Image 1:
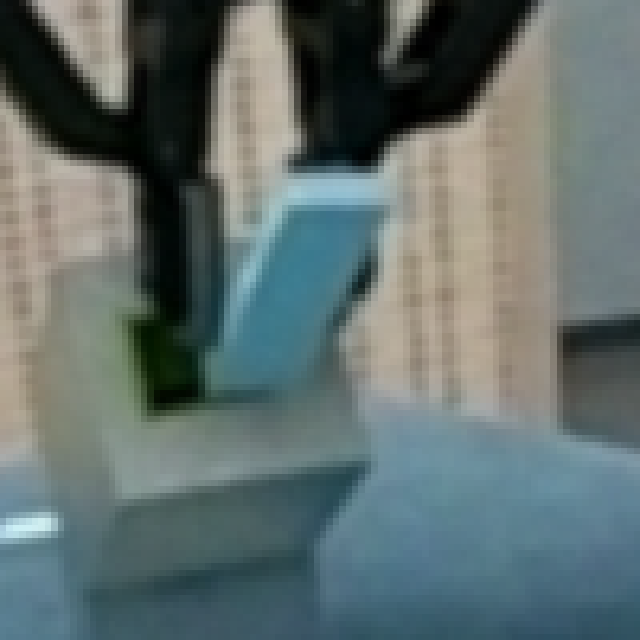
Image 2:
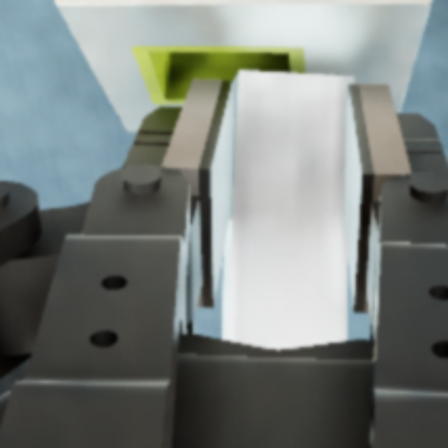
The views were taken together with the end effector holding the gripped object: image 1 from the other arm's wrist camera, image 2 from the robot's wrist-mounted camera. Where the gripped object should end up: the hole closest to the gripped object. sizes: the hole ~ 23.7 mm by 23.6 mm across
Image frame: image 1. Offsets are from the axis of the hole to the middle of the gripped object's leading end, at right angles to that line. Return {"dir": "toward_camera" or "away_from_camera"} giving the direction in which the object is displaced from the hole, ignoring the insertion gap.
{"dir": "away_from_camera"}
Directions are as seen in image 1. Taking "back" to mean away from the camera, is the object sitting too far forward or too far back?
too far back
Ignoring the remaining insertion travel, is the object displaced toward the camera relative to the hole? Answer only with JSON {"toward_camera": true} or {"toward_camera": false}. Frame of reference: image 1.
{"toward_camera": false}
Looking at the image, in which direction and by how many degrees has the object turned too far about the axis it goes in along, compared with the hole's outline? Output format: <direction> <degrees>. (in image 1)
clockwise 9
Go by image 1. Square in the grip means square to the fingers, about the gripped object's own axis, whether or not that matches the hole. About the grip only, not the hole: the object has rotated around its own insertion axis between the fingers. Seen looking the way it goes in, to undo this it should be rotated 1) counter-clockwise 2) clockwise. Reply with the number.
1
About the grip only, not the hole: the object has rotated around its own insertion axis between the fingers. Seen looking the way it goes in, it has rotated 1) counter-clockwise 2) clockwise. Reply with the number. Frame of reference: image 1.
2
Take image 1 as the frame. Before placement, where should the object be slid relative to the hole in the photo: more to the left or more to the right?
It should be slid more to the left.
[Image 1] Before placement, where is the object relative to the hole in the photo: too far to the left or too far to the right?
It's too far to the right.
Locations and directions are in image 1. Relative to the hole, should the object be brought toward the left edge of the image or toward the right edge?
It should be brought toward the left edge.
